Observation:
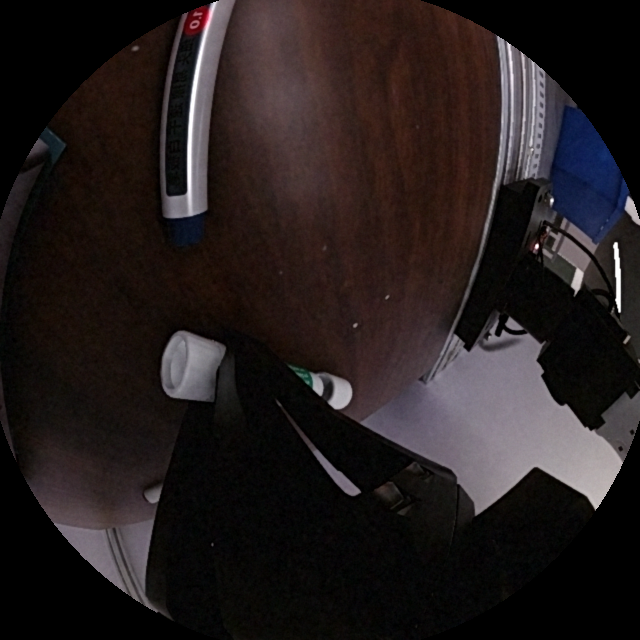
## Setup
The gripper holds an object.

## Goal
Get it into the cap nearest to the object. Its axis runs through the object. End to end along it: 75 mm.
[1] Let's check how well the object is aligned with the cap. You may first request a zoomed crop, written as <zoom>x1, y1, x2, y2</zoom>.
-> <zoom>260, 330, 360, 430</zoom>
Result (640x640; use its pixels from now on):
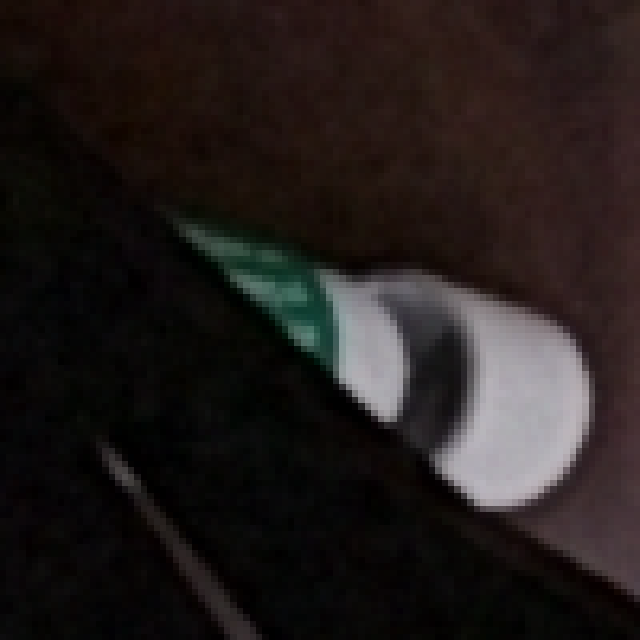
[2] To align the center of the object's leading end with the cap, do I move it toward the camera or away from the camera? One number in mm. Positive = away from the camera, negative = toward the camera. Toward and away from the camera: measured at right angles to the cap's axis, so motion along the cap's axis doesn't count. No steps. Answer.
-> -2.5
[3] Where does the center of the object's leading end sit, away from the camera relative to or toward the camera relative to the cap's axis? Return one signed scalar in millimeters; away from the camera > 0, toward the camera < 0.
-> 2.5
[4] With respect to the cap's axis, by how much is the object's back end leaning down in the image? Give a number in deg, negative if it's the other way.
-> 3
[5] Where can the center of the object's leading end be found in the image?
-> (328, 371)
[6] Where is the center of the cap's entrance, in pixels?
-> (376, 381)
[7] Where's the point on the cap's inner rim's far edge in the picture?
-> (294, 364)
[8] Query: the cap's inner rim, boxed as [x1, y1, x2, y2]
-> [292, 282, 467, 482]
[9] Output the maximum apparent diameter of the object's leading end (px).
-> 182 px
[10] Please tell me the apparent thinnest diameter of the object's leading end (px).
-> 158 px
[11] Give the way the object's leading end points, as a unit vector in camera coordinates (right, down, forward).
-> [0.47, 0.31, 0.82]
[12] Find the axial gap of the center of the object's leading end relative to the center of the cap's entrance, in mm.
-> 3.5 mm
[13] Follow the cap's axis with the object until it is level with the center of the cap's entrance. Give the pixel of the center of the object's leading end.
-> (352, 376)
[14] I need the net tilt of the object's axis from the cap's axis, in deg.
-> 5°
